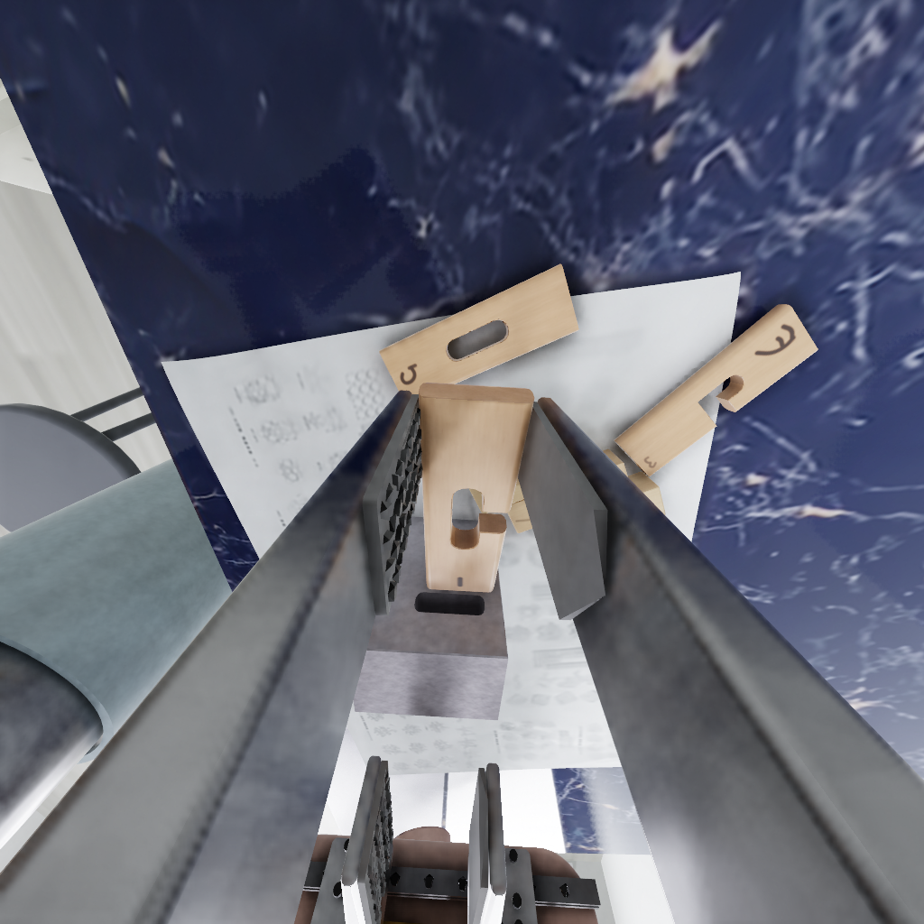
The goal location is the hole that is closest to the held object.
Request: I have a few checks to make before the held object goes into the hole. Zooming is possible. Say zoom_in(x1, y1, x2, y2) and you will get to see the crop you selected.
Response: zoom_in(240, 330, 640, 730)
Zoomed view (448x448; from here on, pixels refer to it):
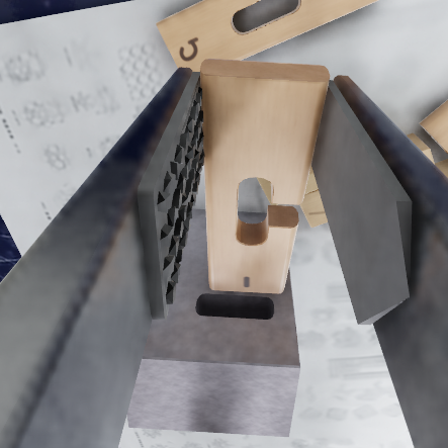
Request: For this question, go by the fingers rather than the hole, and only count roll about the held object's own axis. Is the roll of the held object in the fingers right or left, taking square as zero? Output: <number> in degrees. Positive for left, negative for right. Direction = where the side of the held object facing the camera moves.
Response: 1.0
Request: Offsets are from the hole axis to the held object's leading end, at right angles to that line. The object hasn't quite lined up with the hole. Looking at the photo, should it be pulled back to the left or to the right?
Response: It should be pulled back to the left.
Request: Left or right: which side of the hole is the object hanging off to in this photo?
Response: right
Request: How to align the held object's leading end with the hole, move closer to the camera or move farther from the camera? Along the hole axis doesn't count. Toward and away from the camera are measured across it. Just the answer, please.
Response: Closer
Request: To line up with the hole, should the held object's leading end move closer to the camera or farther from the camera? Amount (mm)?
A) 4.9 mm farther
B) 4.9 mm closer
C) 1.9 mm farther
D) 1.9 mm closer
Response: D
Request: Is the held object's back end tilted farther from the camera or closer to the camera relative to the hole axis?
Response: Closer
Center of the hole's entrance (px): [235, 306]
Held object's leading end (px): [246, 281]
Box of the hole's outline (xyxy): [195, 293, 274, 319]
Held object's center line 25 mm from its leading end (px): [250, 242]
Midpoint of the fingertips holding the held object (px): [260, 120]
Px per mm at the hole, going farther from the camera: 2.1
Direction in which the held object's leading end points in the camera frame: [-0.05, 0.77, 0.63]
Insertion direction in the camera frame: [-0.05, 0.91, 0.41]
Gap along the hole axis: 11.2 mm
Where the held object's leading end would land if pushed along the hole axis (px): [245, 302]
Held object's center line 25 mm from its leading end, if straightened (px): [250, 228]
